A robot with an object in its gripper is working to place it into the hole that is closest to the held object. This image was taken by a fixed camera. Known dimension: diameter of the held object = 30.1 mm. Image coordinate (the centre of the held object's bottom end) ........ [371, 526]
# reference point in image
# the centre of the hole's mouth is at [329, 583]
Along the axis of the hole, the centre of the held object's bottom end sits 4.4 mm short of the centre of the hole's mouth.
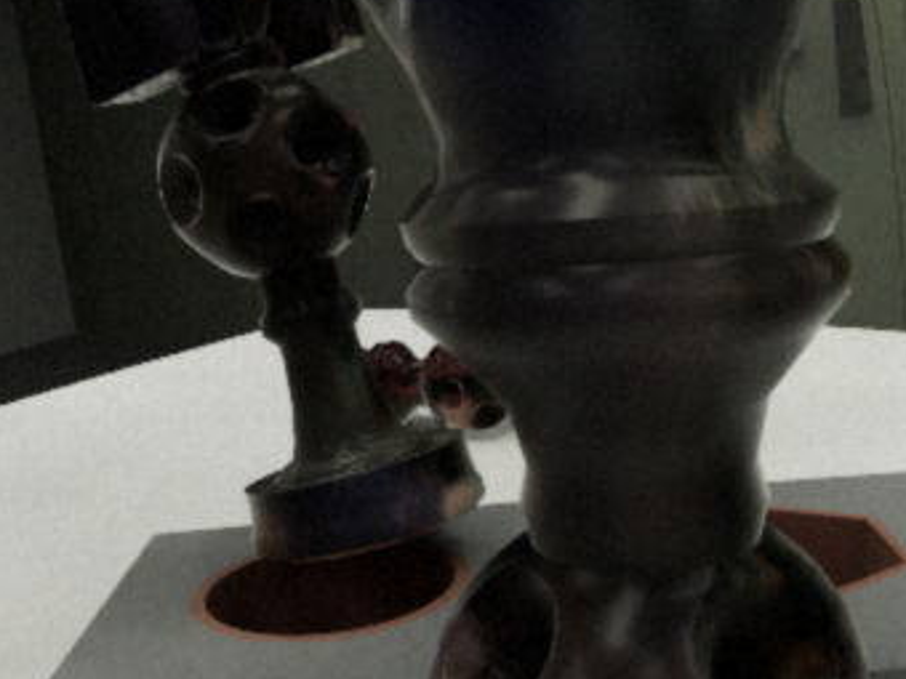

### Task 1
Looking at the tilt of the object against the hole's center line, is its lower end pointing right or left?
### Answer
Right
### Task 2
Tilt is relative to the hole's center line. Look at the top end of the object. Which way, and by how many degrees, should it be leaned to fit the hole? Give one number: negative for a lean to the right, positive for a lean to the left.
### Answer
-8°
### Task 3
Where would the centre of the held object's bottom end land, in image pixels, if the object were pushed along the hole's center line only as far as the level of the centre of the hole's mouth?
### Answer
[375, 559]
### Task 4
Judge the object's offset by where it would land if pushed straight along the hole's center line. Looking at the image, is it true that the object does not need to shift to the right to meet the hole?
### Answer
Yes
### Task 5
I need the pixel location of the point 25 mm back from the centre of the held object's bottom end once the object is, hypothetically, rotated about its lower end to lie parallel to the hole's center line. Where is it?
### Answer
[345, 331]
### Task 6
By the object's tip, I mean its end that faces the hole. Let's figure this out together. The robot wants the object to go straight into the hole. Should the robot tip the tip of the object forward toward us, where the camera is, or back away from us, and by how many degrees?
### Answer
Back away from us, 8 degrees.
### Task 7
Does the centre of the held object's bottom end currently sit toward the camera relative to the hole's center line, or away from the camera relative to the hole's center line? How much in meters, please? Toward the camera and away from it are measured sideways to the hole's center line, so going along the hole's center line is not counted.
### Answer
0.0066 m away
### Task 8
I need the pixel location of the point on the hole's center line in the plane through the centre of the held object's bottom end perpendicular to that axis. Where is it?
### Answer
[324, 549]
